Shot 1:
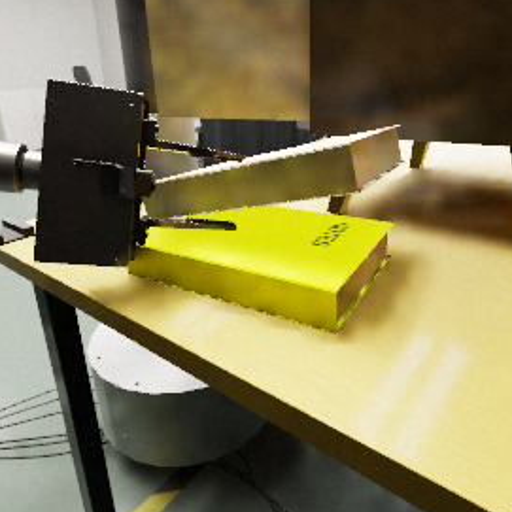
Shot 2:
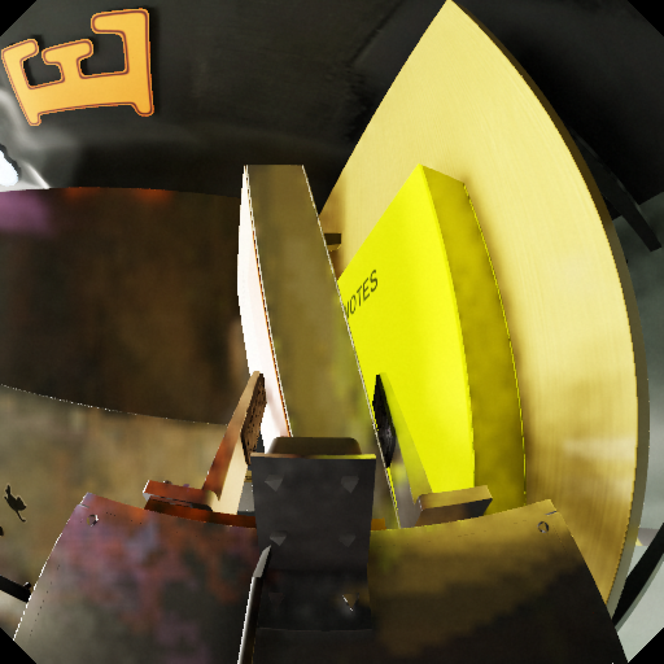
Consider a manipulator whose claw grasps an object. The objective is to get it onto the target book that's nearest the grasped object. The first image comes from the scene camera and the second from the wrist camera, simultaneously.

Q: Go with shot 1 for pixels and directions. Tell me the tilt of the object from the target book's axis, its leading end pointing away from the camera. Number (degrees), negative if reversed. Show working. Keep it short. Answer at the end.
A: If it were straight, the object would be seen about 75° from end-on
It's seen about 83° from end-on
Its back end leans 83 - 75 = 8° away from the camera, so its leading end points towards the camera
So: -8
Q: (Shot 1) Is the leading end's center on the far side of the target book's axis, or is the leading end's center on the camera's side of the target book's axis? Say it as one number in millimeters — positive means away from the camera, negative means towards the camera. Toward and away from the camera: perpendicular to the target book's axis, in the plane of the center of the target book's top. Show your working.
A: Shot 1: leading end at (278, 191), target book at (260, 231)
Shot 2: leading end at (312, 369), target book at (376, 372)
Let g be the gap along the axis, d the offset away from shot 1's camera, and s the offset to the right in shot 1
s ≈ 20.7 mm
In shot 1 it looks 43.3 mm out along the axis: 0.93 g + 0.35 d - 0.01 s = 43.3
In shot 2 it looks 1.0 mm across the axis (down is positive): 0.71 d - 0.7 s = 1.0
Solving: g = 38.6 mm, d = 21.8 mm
So: 21.8
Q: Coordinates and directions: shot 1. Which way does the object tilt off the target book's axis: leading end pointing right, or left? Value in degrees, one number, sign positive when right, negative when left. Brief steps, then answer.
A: Leading end at (278, 191)
30 mm back along its center line: (272, 164)
If it were straight, that would be at (278, 164)
The difference has a component of 5.3 px left
At about 0.92 px/mm, that's 5.3 / 0.92 = 5.8 mm
Its back end leans asin(5.8 / 30) = 11° that way, so its leading end points right
So: 11
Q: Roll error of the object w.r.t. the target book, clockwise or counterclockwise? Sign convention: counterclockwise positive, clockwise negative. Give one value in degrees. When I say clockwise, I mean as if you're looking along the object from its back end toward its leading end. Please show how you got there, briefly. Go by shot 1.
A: Across its leading end, its midline runs from (197, 203) to (387, 174)
Matched to the target book, that would run from (197, 203) to (386, 174)
So it's rolled about 0°
So: 0
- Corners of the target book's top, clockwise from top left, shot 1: (122, 239), (218, 197), (393, 222), (337, 290)
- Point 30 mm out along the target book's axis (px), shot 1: (259, 204)
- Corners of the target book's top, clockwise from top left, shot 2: (418, 162), (468, 588), (336, 520), (335, 283)
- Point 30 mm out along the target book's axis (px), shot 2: (335, 369)
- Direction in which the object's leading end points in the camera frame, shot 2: [0.93, -0.12, 0.34]
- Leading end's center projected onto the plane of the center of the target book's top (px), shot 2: (359, 372)
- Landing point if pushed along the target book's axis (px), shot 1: (279, 223)
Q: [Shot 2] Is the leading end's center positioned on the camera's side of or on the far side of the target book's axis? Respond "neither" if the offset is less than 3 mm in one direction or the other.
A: Far side
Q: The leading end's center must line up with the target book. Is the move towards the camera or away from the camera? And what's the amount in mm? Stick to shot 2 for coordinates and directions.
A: 30.1 mm towards
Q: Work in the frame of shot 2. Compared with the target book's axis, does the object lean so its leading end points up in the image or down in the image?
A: Up
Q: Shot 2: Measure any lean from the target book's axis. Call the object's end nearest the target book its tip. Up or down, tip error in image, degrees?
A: Up 14°
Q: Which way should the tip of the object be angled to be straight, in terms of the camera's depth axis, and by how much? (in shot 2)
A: Toward the camera, 2°
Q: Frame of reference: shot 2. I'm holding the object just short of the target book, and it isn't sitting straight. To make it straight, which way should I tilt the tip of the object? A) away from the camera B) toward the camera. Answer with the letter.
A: B
